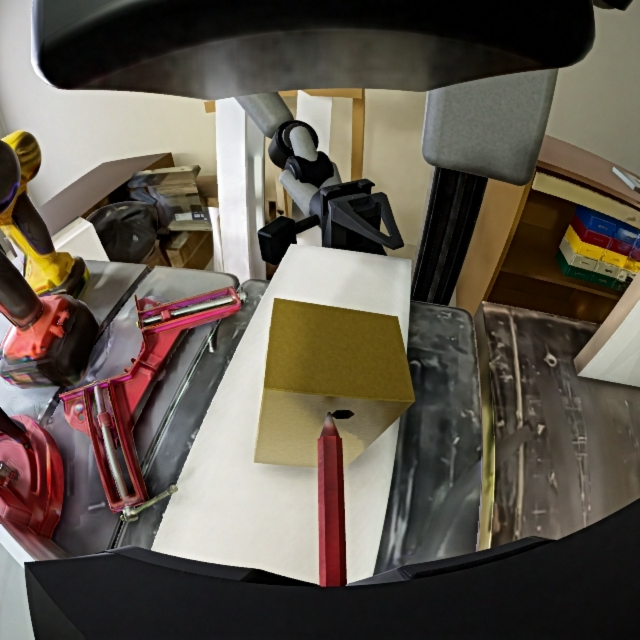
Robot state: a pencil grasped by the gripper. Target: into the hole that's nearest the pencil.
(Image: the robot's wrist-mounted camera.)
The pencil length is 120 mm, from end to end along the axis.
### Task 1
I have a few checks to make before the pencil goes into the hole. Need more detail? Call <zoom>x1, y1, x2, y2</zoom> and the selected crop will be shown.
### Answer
<zoom>250, 360, 400, 510</zoom>
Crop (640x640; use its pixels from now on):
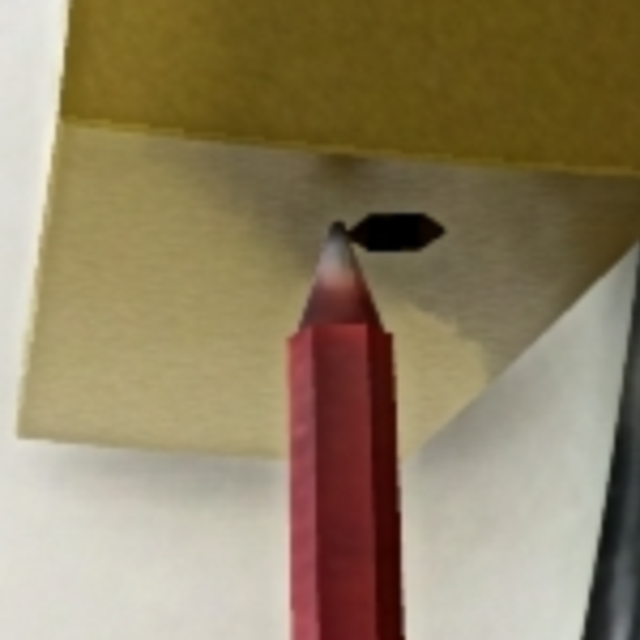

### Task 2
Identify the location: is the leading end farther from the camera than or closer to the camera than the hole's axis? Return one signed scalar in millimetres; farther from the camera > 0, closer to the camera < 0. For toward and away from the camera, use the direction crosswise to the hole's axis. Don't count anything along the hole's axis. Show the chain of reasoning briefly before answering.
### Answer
Leading end at [337, 219], hole at [395, 233]
Gap along the axis ≈ 1.5 mm
Pushed straight in, it lands at [336, 204]
Its miss has a component of 31.4 px closer to the camera
Scale that way ≈ 4.96 px/mm
Offset = 31.4 / 4.96 = 6.3 mm
Answer: -6.3

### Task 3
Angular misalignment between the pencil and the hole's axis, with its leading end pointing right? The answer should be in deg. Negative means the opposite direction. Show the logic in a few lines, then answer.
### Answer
Leading end at [337, 219]
20 mm back along its center line: [343, 458]
If it were straight, that would be at [342, 452]
The difference has a component of 0.1 px right
At about 13.16 px/mm, that's 0.1 / 13.16 = 0.0 mm
Its back end leans asin(0.0 / 20) = 0° that way
Answer: 0

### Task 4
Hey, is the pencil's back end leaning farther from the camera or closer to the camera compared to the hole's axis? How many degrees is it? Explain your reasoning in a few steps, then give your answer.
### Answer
If it were straight, the pencil would be seen about 65° from end-on
It's seen about 70° from end-on
Its back end leans 70 - 65 = 5° farther from the camera, so its leading end points closer to the camera
Answer: 5 degrees farther
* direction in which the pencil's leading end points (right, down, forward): [-0.01, -0.81, 0.59]
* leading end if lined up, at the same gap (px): [396, 248]
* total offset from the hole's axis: 8.0 mm
